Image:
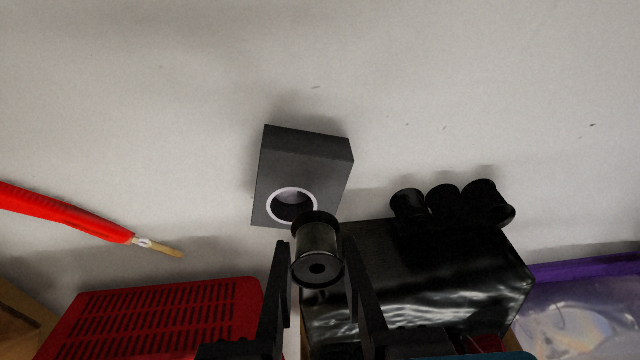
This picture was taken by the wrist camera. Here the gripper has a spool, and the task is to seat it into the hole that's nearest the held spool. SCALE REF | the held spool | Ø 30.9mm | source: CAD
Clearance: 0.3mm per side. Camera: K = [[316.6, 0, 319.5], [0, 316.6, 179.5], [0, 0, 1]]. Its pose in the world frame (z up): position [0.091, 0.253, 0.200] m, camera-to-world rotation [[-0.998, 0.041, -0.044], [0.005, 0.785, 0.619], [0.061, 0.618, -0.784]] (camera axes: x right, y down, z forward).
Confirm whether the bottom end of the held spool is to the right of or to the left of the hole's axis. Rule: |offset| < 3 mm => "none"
right

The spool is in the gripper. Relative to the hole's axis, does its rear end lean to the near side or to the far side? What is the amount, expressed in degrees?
1° to the near side

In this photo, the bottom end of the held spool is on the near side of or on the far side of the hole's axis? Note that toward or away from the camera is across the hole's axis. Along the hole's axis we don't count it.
near side

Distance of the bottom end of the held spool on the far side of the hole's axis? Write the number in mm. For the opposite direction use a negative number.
-10.1

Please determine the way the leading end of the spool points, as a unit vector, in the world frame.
[-0.01, 0.02, -1.00]

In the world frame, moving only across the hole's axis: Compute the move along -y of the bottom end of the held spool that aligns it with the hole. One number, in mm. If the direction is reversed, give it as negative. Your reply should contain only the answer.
-9.8

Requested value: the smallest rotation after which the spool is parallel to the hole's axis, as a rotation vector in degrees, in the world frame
[-1, -1, 0]

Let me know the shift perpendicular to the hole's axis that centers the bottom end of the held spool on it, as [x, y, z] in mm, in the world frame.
[15.6, 9.8, 0.0]

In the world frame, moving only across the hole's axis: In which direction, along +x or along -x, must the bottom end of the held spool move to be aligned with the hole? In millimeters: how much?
15.6 mm +x
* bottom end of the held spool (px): [315, 228]
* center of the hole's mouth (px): [291, 206]
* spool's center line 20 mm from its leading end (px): [316, 253]
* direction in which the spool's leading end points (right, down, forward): [-0.05, -0.60, 0.80]
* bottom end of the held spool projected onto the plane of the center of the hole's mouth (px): [313, 195]
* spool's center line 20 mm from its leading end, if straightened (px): [316, 253]
